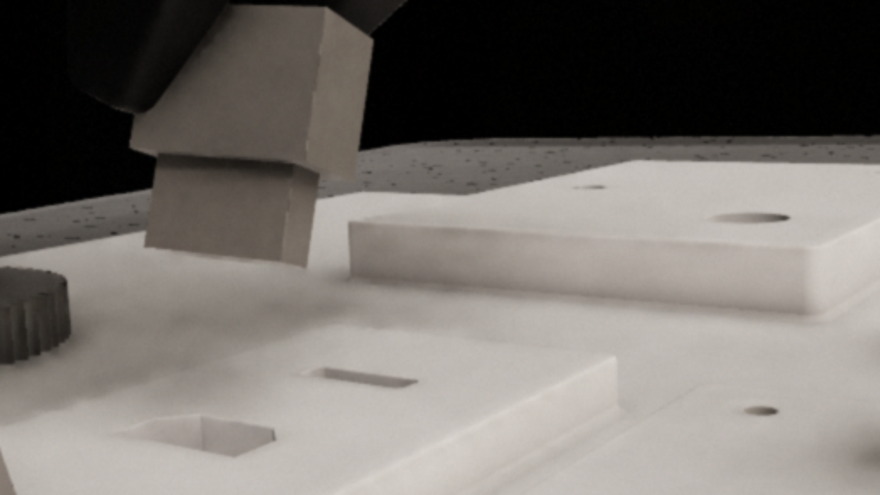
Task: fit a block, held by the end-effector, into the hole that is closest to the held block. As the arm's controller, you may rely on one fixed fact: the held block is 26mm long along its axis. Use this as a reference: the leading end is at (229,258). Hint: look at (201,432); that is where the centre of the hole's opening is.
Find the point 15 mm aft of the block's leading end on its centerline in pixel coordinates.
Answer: (249,121)
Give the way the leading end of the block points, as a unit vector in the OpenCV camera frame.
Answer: [-0.13, 0.99, -0.07]
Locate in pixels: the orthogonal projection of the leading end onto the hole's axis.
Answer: (189,255)
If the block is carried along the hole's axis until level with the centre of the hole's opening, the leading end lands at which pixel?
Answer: (241,440)
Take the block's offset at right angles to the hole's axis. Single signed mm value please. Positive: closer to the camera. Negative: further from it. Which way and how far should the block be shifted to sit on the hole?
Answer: -4.5
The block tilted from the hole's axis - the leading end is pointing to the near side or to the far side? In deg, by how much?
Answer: Near side, 11°
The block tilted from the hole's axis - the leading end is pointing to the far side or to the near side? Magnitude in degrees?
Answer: Near side, 11°
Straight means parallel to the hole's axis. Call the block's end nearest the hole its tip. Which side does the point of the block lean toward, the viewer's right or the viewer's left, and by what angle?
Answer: The viewer's left, 12°
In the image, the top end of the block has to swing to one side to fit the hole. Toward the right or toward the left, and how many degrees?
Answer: Toward the left, 12°
